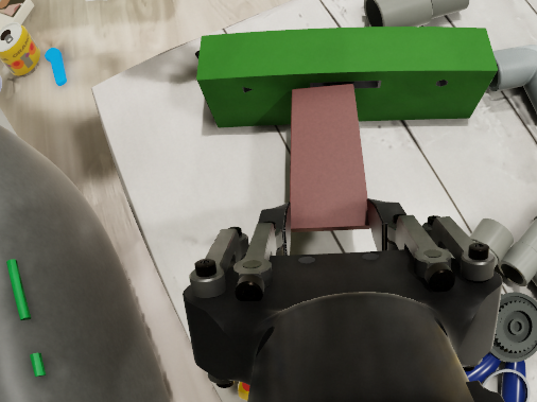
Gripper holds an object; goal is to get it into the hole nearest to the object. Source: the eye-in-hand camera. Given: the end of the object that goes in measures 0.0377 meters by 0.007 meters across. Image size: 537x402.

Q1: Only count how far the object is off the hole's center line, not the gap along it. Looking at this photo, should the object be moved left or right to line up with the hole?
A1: It should be moved right.

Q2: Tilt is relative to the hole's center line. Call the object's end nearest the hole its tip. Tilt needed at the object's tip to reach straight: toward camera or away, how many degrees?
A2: Toward, 2°

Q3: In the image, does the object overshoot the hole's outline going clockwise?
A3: No.

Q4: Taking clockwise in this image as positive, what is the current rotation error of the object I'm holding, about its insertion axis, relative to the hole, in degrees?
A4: -5°

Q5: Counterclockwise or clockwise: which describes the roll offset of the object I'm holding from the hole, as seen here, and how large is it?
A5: Counterclockwise, 5°.

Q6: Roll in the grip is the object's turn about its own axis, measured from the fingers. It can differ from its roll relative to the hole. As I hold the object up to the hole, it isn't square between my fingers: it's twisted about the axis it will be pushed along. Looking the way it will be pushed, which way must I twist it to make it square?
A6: Clockwise

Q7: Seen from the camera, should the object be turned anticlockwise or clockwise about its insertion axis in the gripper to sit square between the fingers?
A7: Clockwise
